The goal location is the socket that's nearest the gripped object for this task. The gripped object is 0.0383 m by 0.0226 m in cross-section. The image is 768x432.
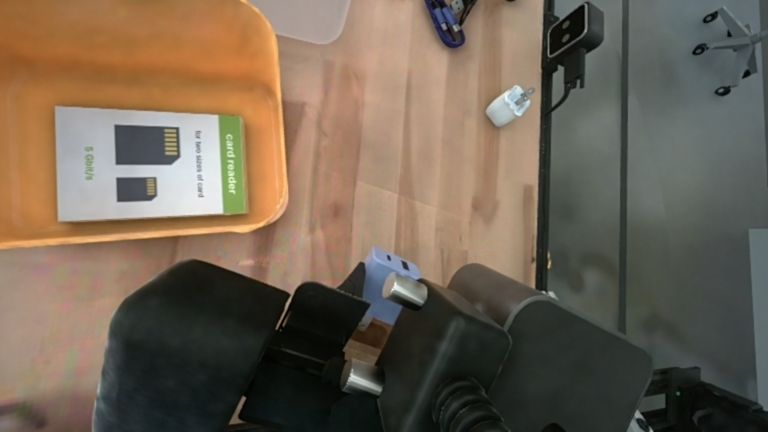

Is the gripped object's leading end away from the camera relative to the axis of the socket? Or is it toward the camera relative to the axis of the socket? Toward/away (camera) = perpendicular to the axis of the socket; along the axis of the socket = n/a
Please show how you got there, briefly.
Leading end at (360, 323), socket at (364, 331)
Gap along the axis ≈ 1.2 mm
Pushed straight in, it lands at (359, 324)
Its miss has a component of 2.2 px away from the camera
Scale that way ≈ 0.87 px/mm
Offset = 2.2 / 0.87 = 2.5 mm
Final answer: Away
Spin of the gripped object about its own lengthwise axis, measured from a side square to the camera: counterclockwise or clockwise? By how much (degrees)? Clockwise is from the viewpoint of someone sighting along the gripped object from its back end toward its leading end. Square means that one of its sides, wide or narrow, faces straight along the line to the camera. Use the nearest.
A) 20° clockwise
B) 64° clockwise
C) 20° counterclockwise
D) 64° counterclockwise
C
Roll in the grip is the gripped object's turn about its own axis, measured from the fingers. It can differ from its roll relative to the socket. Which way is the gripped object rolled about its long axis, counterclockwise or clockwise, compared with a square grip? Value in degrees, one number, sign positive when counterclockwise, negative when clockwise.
-1
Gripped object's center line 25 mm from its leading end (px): (376, 297)
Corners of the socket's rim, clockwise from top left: (340, 310), (386, 327), (390, 353), (338, 335)
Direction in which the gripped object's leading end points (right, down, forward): [-0.48, 0.85, 0.21]
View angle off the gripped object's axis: 54°
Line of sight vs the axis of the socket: 54°
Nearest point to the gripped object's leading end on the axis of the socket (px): (365, 329)
